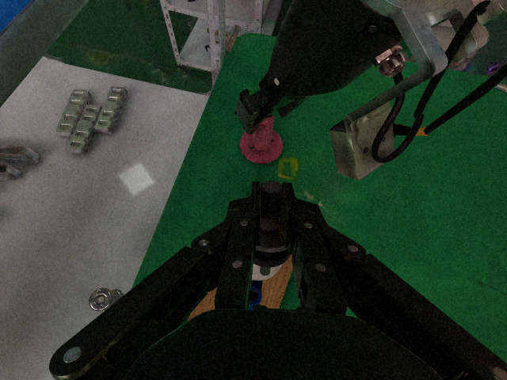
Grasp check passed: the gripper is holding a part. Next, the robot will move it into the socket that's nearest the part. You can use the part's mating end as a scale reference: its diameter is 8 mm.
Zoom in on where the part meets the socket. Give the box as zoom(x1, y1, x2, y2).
zoom(210, 220, 310, 320)
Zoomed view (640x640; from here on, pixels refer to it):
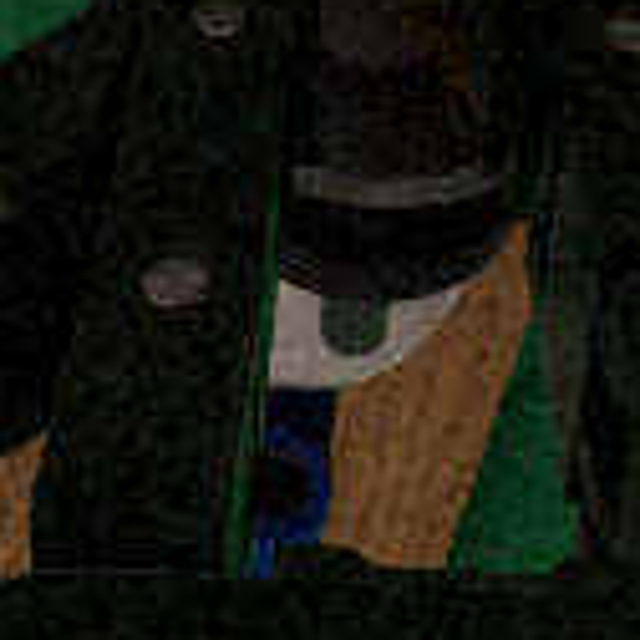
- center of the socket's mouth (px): (269, 482)
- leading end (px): (352, 334)
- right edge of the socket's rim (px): (301, 490)
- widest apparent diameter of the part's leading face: 67 px
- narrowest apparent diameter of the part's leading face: 54 px
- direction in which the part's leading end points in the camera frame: [-0.03, 0.83, 0.55]
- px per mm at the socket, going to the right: 7.6
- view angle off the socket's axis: 30°
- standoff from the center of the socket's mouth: 33.1 mm
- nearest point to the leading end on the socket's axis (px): (298, 335)
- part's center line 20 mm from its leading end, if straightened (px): (377, 230)
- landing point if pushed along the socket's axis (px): (318, 480)
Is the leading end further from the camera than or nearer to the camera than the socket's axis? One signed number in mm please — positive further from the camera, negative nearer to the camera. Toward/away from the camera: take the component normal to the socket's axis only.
1.9
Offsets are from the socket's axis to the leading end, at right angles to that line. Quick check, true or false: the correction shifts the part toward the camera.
True
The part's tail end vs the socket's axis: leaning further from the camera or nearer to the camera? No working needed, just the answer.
further
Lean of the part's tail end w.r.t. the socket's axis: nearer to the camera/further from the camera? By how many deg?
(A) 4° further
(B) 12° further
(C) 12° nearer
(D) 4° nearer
A
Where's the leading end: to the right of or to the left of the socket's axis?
right
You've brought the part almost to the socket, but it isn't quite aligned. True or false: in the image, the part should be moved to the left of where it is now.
True
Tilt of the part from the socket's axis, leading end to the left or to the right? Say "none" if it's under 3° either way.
right
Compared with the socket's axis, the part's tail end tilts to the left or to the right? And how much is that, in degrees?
5° left
